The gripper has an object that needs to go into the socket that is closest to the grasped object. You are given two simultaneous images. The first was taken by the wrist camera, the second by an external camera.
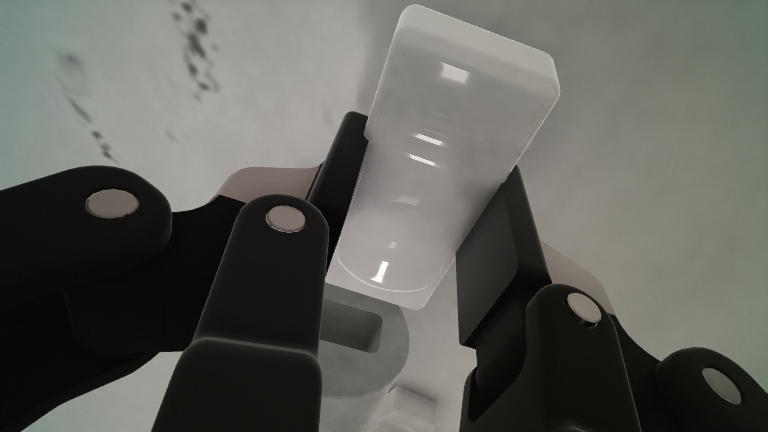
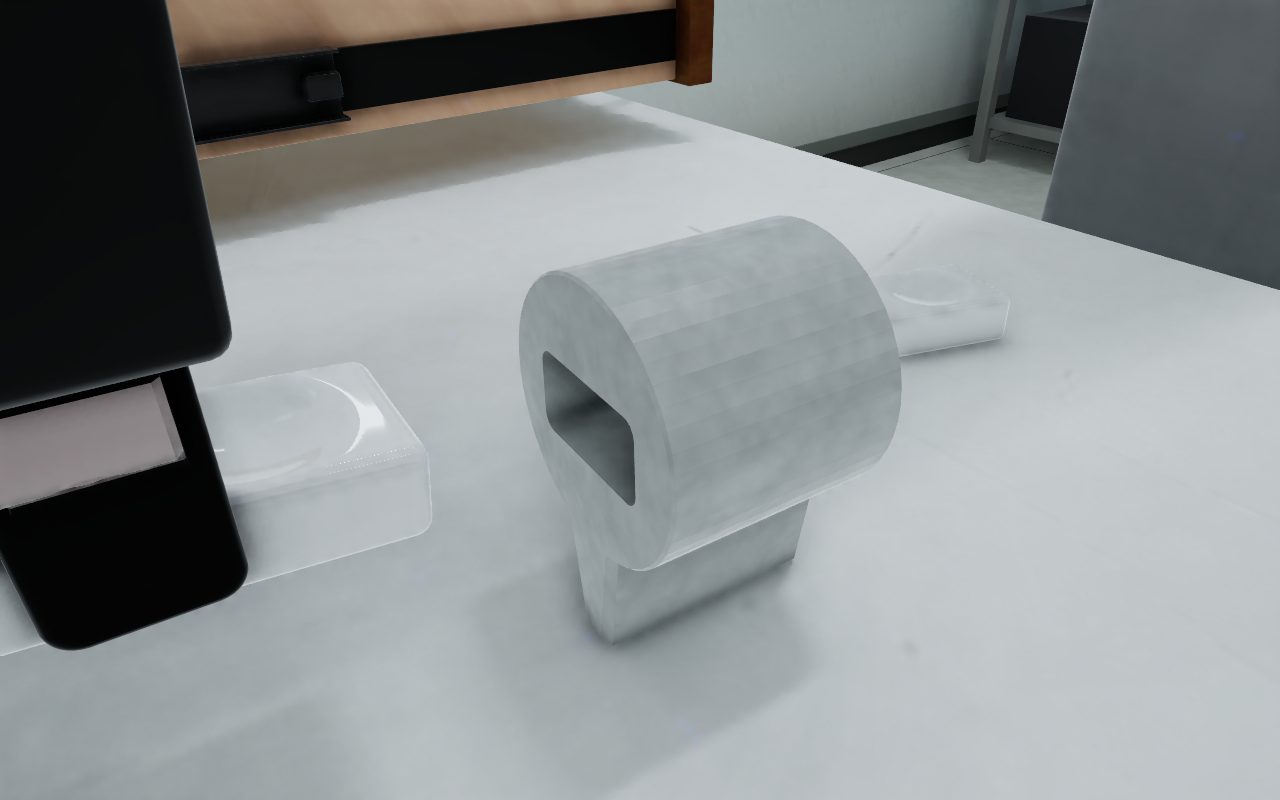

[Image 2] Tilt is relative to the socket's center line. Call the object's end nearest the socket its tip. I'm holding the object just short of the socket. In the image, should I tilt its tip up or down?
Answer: Up

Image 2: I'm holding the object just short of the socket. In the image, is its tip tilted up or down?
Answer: Down

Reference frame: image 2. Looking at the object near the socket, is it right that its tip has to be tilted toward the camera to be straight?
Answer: Yes

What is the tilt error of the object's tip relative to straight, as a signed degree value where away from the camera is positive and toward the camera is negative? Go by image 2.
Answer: +5°

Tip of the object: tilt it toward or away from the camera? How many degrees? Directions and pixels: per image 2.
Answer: Toward, 5°

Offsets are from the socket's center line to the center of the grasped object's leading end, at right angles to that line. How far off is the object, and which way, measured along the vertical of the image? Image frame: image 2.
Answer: 7 mm toward the top

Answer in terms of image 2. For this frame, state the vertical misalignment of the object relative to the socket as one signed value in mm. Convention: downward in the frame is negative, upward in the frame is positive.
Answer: +7 mm

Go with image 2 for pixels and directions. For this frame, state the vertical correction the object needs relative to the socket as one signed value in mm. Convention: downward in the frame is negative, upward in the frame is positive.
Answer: -7 mm
